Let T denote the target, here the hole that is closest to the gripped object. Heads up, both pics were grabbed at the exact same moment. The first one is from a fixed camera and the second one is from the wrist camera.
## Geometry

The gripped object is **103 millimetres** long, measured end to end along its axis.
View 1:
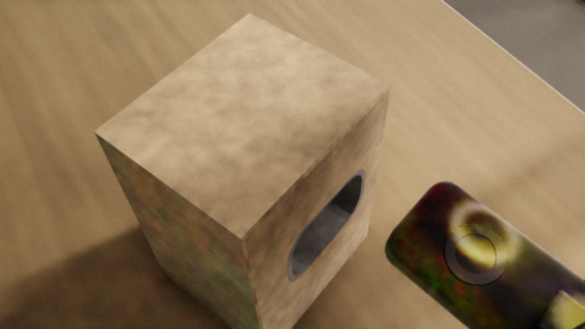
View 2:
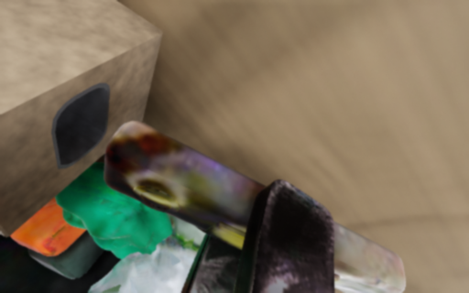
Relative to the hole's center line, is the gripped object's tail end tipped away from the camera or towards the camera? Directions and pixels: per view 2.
away
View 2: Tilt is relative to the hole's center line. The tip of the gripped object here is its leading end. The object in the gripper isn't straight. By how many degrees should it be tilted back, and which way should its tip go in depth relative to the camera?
7°, tip away from the camera
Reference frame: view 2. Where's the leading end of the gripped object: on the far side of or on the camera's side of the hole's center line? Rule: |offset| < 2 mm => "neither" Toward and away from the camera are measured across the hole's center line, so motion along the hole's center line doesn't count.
camera's side
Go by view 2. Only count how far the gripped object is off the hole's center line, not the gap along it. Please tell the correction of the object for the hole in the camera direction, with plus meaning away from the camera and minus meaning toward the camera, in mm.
+13.9 mm
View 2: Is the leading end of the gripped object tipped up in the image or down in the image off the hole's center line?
down
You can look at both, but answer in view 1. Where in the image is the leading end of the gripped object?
[409, 212]
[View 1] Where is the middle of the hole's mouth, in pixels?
[328, 224]
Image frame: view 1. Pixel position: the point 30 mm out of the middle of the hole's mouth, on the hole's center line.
[427, 290]
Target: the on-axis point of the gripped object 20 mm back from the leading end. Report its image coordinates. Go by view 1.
[475, 265]
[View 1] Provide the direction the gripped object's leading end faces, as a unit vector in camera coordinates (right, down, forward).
[-0.74, -0.61, 0.28]
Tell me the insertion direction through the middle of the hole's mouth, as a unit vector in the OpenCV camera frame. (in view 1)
[-0.78, -0.49, 0.40]
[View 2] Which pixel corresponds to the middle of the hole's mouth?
[84, 128]
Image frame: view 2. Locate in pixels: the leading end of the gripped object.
[111, 150]
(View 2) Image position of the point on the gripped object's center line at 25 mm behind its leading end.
[190, 187]
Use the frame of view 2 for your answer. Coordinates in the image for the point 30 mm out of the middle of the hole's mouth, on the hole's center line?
[159, 175]
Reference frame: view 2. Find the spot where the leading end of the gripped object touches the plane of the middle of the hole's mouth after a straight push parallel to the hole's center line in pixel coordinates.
[61, 118]
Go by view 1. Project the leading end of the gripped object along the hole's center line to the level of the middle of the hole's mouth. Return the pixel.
[355, 179]
